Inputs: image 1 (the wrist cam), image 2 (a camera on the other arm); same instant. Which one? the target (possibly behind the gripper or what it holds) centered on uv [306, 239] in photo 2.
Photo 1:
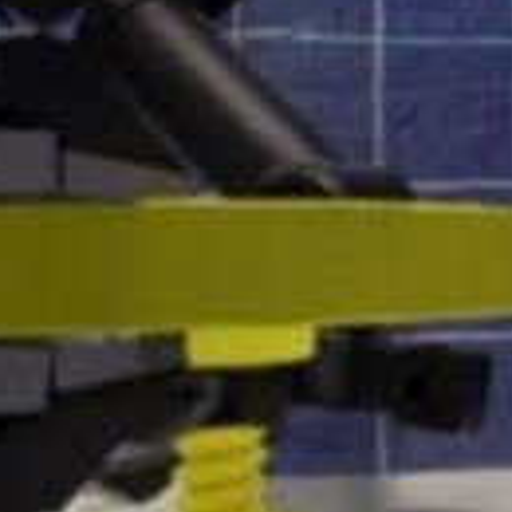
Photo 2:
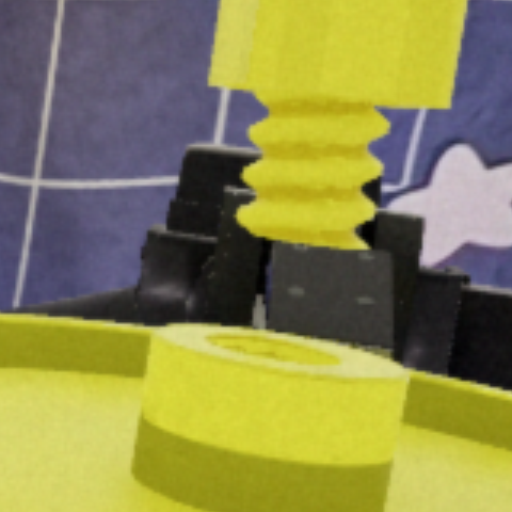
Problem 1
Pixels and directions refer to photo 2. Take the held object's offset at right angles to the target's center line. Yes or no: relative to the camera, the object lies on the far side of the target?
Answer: No

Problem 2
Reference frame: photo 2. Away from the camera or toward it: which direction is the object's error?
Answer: Toward the camera.

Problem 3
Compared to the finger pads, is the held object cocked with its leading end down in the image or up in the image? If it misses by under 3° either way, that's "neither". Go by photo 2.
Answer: up

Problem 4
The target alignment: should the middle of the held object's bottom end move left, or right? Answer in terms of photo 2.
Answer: right

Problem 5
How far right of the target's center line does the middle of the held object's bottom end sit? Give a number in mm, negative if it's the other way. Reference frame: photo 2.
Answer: -1.6

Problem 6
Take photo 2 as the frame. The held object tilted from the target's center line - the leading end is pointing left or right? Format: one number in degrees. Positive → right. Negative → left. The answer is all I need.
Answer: 1

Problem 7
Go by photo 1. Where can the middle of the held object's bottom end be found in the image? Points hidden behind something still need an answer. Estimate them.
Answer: (232, 359)

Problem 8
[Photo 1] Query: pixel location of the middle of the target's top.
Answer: (222, 434)

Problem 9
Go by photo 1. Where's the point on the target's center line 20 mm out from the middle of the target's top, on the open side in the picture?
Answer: (225, 353)

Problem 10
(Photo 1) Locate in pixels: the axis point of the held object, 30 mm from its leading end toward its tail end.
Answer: (234, 244)

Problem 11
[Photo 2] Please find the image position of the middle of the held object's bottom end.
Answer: (278, 349)

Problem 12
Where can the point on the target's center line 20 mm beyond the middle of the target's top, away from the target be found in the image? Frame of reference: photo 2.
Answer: (287, 357)

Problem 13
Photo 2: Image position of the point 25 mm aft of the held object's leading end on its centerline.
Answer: (253, 496)

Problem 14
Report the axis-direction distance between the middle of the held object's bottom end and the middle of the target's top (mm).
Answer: 17.8 mm

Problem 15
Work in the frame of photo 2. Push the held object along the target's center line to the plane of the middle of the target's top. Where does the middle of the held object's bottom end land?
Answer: (295, 241)

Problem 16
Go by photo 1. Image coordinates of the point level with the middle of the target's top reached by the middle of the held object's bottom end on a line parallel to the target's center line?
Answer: (229, 428)
